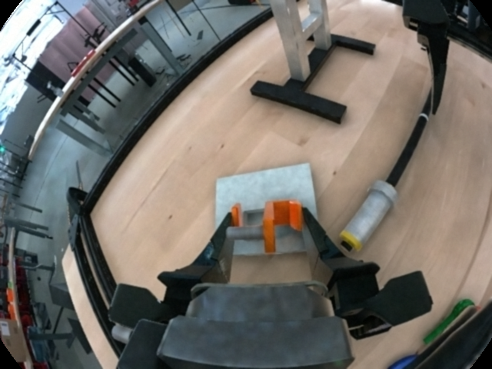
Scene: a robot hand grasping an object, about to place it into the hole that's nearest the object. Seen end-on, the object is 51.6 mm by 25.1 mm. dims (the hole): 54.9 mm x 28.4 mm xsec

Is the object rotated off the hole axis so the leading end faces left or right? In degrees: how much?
11° left
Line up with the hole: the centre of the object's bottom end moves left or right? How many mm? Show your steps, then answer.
Leading end at [266, 215], hole at [273, 222]
Gap along the axis ≈ 10.3 mm
Pushed straight in, it lands at [269, 218]
Its miss has a component of 3.3 px left
Scale that way ≈ 1.11 px/mm
Offset = 3.3 / 1.11 = 3.0 mm
Final answer: 3.0 mm right
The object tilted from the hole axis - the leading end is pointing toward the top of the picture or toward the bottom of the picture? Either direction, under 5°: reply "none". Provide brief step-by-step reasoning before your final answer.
Leading end at [266, 215]
50 mm back along its center line: [265, 235]
If it were straight, that would be at [246, 198]
The difference has a component of 35.7 px toward the bottom of the picture
At about 1.63 px/mm, that's 35.7 / 1.63 = 21.9 mm
Its tail end leans asin(21.9 / 50) = 26° that way, so its leading end points toward the top of the picture
Final answer: up
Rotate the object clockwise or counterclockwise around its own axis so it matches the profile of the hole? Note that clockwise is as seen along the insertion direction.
counterclockwise
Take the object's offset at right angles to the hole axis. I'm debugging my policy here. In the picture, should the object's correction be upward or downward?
Downward
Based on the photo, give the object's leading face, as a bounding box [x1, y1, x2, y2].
[235, 198, 297, 231]
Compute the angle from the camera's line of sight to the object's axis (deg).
13
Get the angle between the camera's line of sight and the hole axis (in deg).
16
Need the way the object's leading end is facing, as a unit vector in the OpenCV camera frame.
[0.12, -0.08, 0.99]
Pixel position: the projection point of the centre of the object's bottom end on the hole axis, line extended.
[270, 220]
